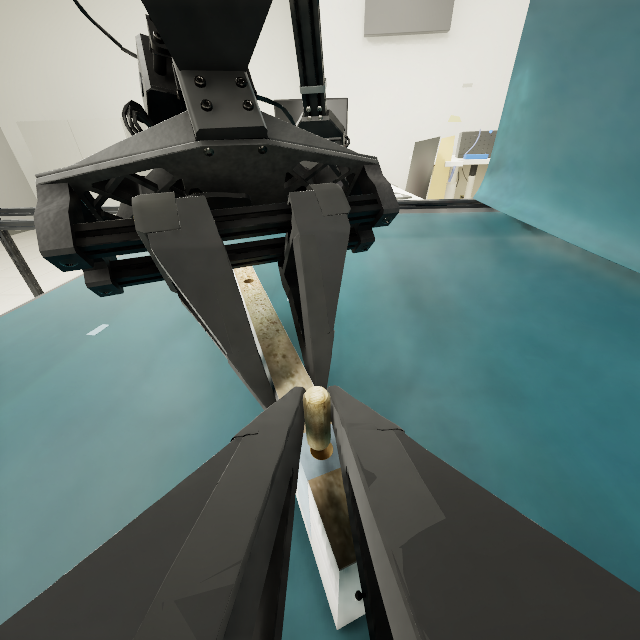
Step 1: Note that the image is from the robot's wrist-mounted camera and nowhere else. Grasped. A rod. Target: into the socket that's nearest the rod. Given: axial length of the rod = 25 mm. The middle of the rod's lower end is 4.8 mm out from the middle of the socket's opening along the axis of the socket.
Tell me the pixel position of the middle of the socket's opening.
(321, 449)
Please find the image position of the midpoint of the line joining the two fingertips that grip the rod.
(316, 395)
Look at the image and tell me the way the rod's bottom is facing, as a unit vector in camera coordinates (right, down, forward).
[0.03, 0.79, 0.61]
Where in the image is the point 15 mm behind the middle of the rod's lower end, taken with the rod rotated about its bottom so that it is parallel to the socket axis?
(317, 410)
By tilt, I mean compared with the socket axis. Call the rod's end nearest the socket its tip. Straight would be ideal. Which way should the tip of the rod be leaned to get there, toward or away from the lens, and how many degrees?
Toward the lens, 6°
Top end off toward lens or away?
toward
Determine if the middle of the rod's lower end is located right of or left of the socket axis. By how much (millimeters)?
1 mm left
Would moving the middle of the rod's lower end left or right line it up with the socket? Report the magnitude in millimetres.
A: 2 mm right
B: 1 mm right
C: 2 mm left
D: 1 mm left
B
